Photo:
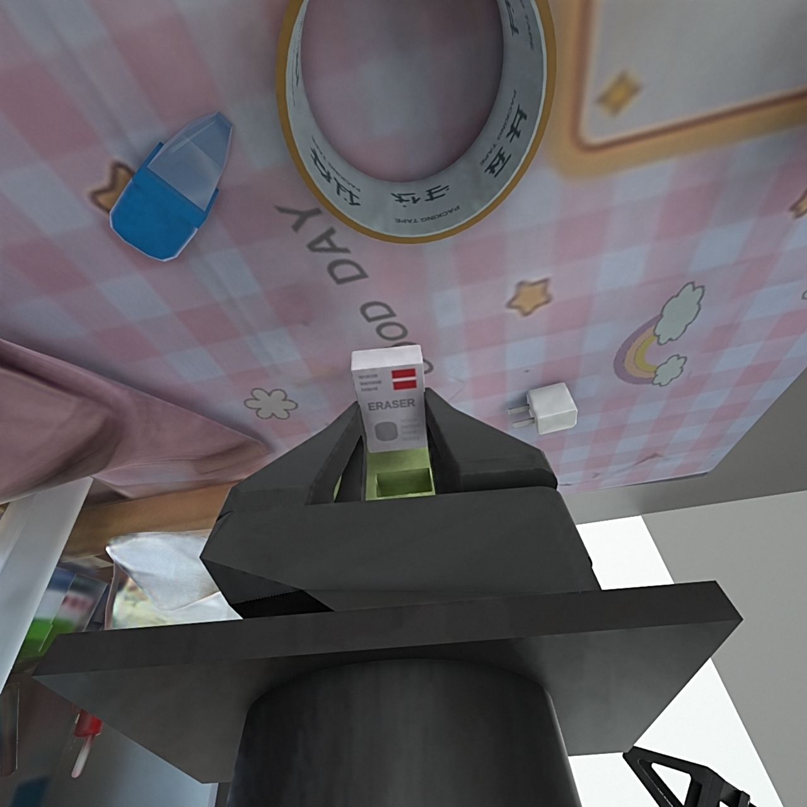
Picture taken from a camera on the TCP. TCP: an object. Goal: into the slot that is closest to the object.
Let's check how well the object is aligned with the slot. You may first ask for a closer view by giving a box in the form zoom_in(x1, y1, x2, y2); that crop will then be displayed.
zoom_in(300, 350, 510, 560)
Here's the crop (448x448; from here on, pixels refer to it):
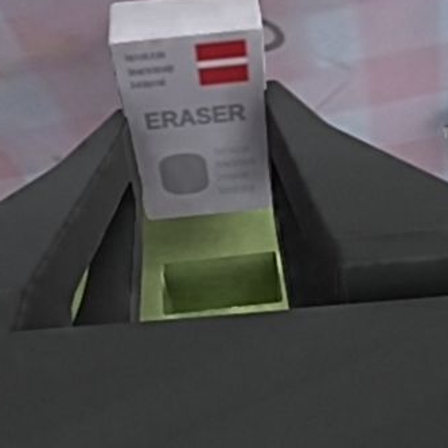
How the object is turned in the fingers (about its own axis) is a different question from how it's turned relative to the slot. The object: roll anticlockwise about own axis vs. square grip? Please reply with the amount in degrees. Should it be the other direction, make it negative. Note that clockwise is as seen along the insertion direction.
1.0
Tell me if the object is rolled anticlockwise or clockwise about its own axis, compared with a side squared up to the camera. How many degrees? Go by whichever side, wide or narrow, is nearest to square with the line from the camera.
Clockwise, 3.1°
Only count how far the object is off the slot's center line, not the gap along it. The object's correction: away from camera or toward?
Toward the camera.
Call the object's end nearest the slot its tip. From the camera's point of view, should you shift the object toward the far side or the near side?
The near side
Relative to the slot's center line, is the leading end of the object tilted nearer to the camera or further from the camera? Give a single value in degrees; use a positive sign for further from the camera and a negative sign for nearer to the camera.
-6.9
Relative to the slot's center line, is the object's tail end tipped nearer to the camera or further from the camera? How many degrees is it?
Further, 6.9°
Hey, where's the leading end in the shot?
(208, 194)
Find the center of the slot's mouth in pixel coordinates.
(220, 282)
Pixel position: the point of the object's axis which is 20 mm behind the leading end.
(199, 124)
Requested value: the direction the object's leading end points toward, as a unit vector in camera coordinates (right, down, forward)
[0.08, 0.71, 0.70]
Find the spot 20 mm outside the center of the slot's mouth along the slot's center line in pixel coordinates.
(214, 238)
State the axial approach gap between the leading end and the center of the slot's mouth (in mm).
31.9 mm
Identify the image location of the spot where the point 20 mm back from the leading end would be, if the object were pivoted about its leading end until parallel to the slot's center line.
(200, 134)
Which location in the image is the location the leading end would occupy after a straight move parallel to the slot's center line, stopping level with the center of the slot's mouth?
(219, 269)
